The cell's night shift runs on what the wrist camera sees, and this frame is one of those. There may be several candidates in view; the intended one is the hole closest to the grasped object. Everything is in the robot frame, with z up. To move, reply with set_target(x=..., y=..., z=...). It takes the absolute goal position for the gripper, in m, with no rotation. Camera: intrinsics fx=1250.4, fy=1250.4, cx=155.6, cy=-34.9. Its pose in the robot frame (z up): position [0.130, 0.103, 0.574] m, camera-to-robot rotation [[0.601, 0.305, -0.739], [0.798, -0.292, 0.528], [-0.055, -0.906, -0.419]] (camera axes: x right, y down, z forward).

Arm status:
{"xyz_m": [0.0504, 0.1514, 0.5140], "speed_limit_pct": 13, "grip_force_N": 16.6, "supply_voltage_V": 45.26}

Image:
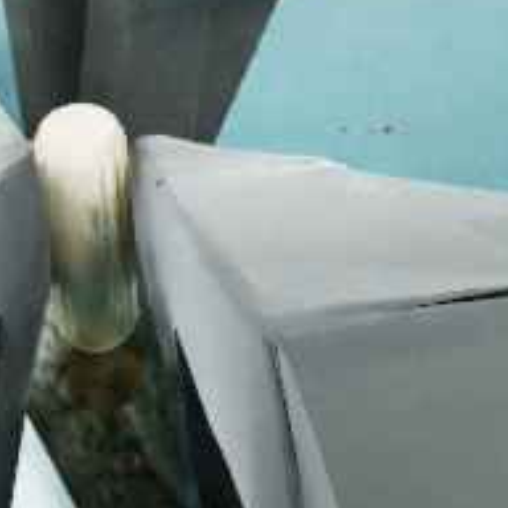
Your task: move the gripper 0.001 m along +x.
set_target(x=0.0514, y=0.1514, z=0.5140)
